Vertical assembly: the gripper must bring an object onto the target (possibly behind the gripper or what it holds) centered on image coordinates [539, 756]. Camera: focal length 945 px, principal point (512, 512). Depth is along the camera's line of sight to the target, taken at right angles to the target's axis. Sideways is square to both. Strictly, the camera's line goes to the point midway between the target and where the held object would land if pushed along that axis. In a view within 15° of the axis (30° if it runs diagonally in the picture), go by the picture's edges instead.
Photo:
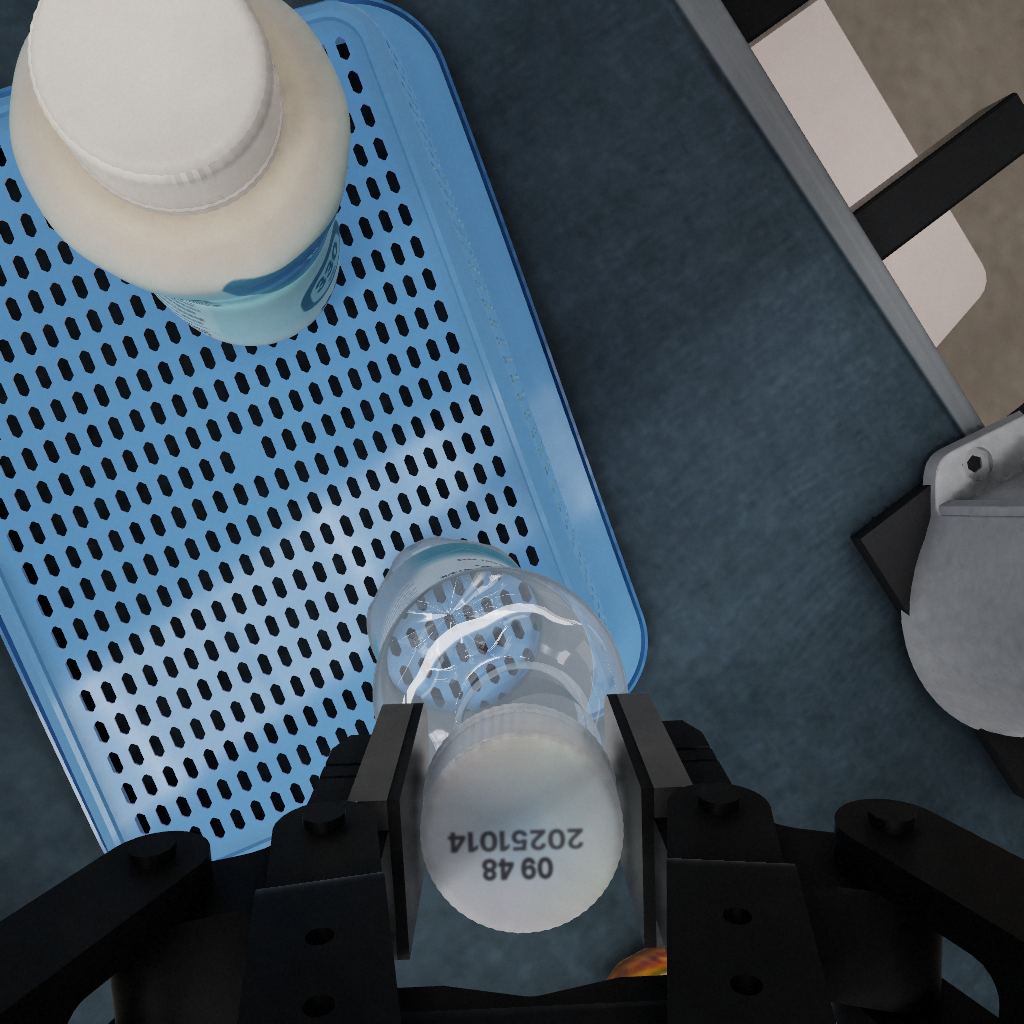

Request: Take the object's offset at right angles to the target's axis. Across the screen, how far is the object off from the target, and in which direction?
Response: 6.5 mm to the left

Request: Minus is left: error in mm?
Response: -6.5 mm

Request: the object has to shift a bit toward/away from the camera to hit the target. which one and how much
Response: away, 9.0 mm

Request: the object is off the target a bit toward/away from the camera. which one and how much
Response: toward, 9.0 mm

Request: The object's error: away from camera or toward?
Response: Toward the camera.

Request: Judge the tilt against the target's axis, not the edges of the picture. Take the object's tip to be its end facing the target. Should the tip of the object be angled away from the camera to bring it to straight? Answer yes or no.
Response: no

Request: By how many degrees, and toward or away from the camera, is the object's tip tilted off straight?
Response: 6 degrees, away from the camera.

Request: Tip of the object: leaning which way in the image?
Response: Right

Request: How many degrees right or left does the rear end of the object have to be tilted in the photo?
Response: 8° right.
